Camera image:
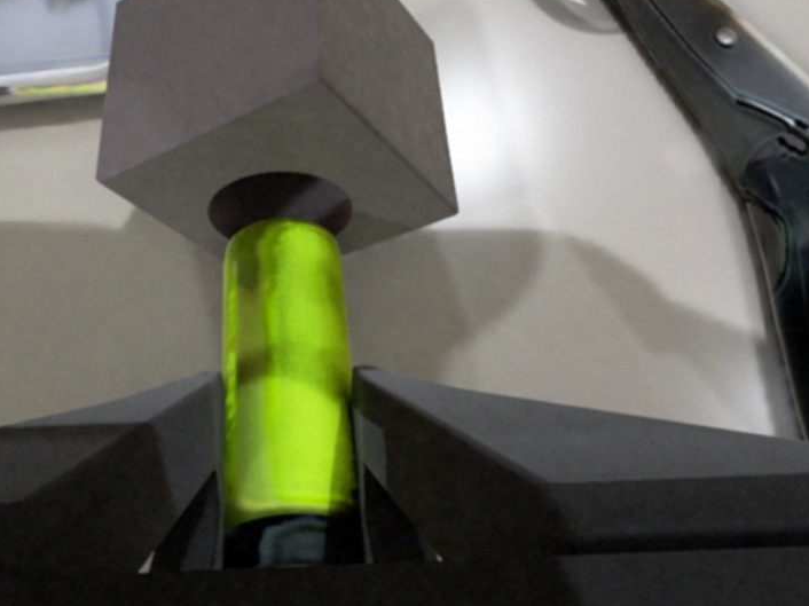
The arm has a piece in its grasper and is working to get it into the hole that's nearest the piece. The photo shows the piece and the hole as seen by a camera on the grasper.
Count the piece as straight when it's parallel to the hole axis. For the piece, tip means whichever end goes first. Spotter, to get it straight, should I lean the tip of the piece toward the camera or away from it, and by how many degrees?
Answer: Toward the camera, 6°
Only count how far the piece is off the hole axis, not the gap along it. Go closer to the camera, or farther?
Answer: Closer.
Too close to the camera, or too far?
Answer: Too far.
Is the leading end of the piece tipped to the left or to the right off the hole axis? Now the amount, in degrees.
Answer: 1 degree left
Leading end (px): (282, 249)
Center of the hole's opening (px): (280, 213)
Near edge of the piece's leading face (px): (281, 213)
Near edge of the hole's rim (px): (279, 171)
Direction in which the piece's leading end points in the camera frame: [-0.03, -0.77, 0.63]
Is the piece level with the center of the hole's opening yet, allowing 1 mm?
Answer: No
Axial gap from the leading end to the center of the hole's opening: 4.7 mm
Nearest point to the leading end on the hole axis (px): (280, 240)
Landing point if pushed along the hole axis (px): (282, 222)
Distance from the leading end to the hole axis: 2.6 mm
